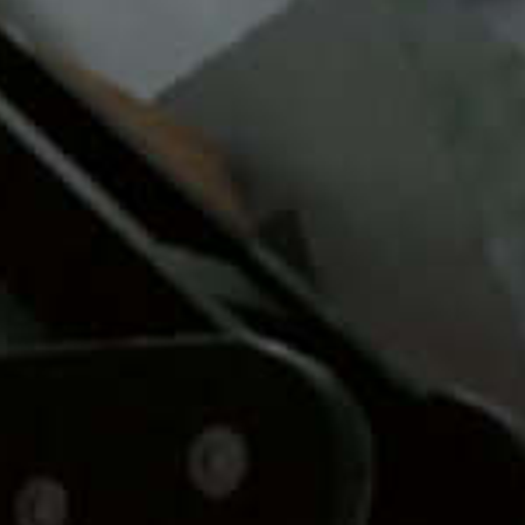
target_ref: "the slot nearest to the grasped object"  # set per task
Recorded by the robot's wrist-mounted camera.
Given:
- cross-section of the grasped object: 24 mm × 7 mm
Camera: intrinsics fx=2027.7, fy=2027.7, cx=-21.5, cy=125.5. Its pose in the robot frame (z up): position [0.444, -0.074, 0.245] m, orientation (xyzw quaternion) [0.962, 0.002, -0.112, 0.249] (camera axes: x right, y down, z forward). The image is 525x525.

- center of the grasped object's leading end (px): (224, 243)
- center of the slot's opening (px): (295, 329)
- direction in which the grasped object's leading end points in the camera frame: [0.67, 0.32, 0.67]
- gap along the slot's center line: 1.2 mm
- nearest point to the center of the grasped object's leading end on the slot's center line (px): (288, 326)
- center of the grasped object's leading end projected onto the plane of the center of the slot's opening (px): (231, 246)
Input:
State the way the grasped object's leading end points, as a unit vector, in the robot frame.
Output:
[0.53, -0.64, -0.56]
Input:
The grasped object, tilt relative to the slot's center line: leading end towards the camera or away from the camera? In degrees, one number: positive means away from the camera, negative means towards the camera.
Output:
1
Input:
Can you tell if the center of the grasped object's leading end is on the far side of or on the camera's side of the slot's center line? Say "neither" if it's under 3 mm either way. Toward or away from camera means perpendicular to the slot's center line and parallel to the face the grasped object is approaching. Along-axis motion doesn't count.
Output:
far side
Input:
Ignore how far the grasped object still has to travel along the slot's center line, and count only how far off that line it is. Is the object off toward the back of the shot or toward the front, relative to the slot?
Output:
Toward the back
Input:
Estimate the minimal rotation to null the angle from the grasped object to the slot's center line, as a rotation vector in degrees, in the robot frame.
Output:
[-1, -1, 0]
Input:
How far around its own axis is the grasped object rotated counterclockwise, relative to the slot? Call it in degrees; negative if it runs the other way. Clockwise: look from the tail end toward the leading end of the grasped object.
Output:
6
